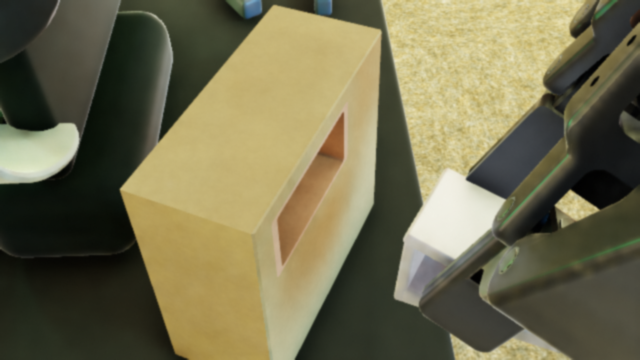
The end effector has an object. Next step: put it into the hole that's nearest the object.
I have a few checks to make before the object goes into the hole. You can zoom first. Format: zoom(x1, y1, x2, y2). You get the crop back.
zoom(190, 10, 540, 360)
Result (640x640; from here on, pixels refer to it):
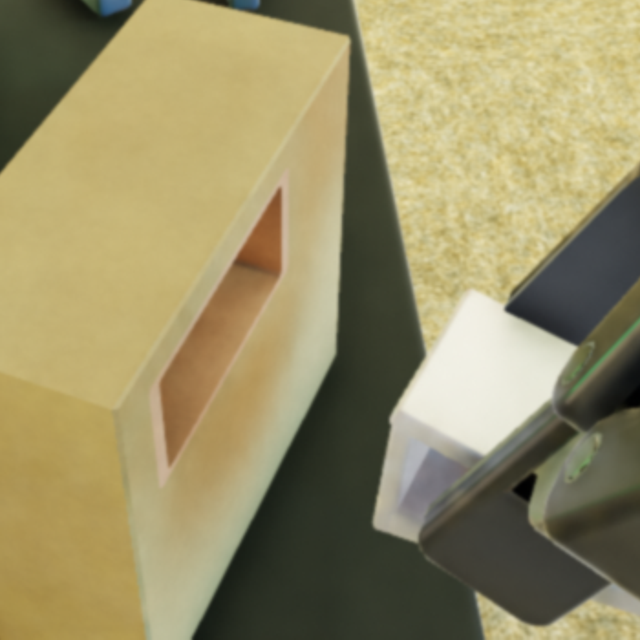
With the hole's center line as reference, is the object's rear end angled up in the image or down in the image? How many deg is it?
up, 1 deg
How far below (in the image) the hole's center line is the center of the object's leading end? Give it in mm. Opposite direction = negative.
+2.3
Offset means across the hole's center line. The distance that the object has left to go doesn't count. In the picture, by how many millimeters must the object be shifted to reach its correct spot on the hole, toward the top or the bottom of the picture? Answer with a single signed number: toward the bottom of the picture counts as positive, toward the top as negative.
-2.3 mm
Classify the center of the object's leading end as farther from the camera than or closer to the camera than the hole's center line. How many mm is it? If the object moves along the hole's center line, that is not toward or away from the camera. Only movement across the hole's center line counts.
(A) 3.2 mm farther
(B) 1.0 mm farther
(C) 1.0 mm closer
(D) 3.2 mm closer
A
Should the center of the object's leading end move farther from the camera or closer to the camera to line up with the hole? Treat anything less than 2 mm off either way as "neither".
closer
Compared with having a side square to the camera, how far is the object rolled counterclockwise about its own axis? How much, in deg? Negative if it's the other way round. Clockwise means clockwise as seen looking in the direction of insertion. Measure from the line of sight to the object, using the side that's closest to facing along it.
+30
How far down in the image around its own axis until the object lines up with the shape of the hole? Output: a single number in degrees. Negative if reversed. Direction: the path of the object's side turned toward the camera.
+21
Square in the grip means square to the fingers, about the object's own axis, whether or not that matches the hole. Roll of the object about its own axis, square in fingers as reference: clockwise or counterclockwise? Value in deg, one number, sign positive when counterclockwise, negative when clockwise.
-16
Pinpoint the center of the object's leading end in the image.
[419, 398]
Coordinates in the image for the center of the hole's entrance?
[226, 322]
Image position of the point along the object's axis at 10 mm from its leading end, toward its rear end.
[485, 418]
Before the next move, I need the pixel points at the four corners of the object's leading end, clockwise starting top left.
[465, 284], [442, 390], [366, 529], [390, 409]
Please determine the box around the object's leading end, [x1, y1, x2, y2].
[366, 284, 465, 529]
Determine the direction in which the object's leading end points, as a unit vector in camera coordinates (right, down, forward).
[-0.92, -0.27, 0.28]
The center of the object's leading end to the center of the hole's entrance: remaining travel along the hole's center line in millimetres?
31.0 mm
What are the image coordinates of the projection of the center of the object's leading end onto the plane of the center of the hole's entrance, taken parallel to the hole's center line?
[227, 338]
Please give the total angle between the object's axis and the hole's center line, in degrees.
1 deg
